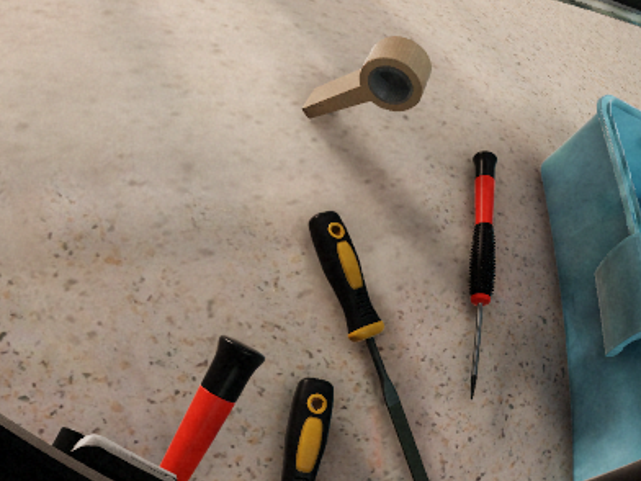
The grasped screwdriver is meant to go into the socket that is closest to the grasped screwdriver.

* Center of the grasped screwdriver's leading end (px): x=244, y=344
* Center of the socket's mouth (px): x=390, y=85
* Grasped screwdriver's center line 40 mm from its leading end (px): x=183, y=456
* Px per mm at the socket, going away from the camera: 1.6
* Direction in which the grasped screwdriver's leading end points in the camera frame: [0.46, -0.87, 0.19]
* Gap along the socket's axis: 146.9 mm
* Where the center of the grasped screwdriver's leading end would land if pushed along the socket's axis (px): x=391, y=65
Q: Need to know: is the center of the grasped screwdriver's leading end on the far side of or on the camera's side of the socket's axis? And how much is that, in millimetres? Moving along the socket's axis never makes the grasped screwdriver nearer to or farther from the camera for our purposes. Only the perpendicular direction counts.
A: Camera's side, 11.4 mm
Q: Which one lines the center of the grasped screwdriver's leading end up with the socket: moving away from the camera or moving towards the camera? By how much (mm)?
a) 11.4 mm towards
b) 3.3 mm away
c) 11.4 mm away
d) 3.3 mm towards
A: c
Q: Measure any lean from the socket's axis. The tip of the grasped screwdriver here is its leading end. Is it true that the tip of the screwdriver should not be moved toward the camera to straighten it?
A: Yes
